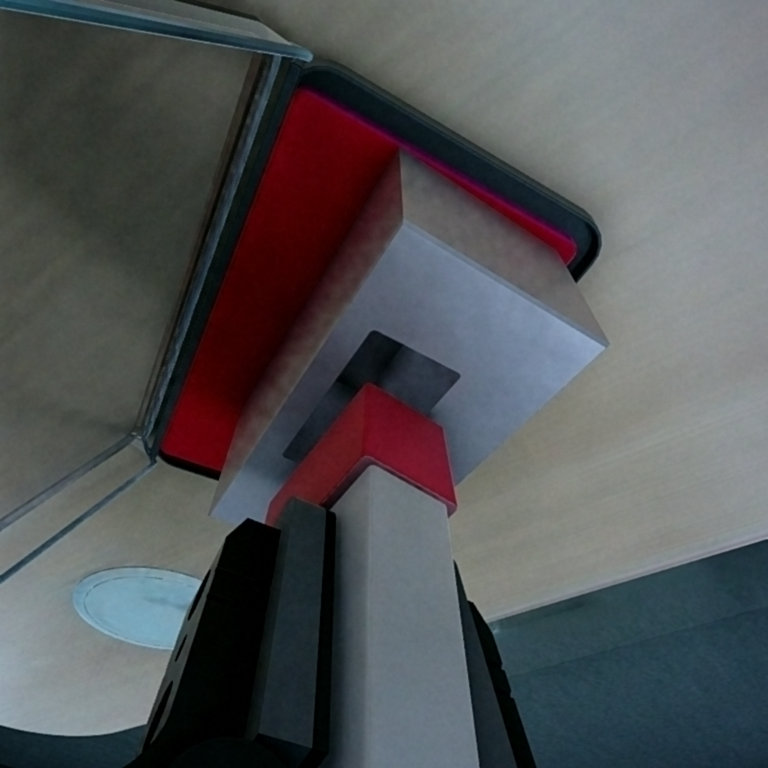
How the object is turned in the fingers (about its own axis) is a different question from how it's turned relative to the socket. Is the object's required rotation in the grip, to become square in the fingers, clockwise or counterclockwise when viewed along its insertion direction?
Counterclockwise
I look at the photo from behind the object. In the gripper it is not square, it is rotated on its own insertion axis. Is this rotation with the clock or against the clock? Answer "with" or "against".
with
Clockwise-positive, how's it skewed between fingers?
+7°
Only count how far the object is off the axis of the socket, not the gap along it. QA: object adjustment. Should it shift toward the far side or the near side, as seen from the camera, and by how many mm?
Near side, 9 mm
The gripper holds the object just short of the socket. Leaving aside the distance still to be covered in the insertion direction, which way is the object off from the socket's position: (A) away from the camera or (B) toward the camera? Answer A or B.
A
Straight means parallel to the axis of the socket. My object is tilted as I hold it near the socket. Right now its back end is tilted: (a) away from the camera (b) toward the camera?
b
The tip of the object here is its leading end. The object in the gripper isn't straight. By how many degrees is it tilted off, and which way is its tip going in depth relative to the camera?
9°, tip away from the camera
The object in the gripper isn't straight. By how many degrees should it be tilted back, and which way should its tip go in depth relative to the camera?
9°, tip toward the camera
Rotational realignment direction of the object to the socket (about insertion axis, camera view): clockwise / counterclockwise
counterclockwise
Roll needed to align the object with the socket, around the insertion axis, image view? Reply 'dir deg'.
ccw 4
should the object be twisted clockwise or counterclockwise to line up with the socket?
counterclockwise
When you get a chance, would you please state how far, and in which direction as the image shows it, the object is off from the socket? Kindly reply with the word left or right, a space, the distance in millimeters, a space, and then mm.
left 2 mm
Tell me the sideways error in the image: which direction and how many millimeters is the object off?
Left, 2 mm
